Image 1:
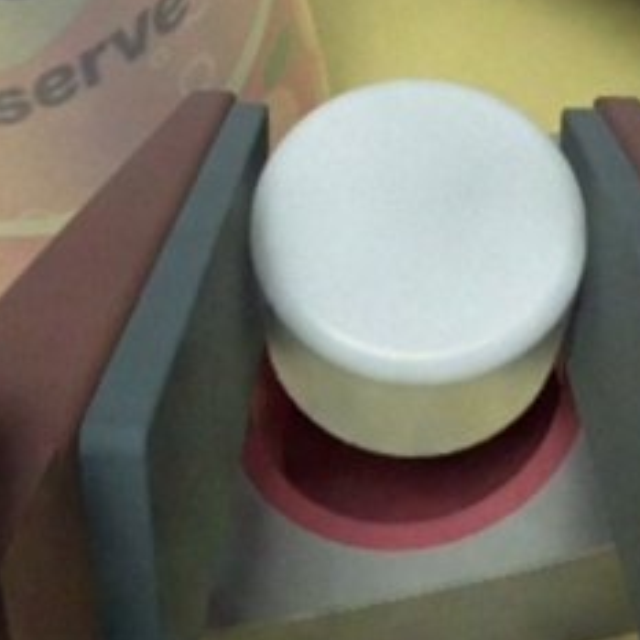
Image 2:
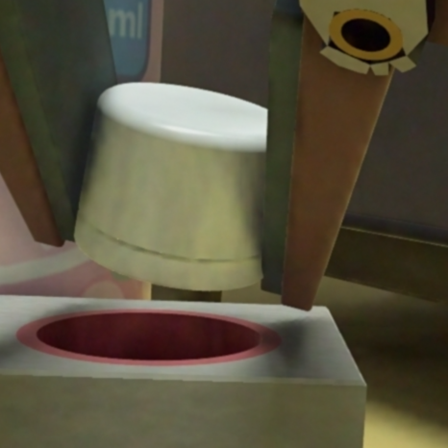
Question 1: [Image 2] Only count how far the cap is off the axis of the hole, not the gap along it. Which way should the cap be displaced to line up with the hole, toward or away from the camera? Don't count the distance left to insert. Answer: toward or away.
away
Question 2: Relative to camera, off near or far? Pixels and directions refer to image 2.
Near
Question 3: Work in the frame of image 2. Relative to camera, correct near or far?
Far
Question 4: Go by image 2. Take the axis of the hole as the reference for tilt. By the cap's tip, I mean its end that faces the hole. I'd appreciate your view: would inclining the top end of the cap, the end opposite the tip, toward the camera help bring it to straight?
No
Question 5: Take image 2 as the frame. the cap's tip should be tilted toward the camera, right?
yes
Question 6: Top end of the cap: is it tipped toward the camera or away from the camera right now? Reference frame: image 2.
toward
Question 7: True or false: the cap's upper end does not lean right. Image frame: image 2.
false
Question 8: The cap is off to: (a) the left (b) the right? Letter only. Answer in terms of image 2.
b
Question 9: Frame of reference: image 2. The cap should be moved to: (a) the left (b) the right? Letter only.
a
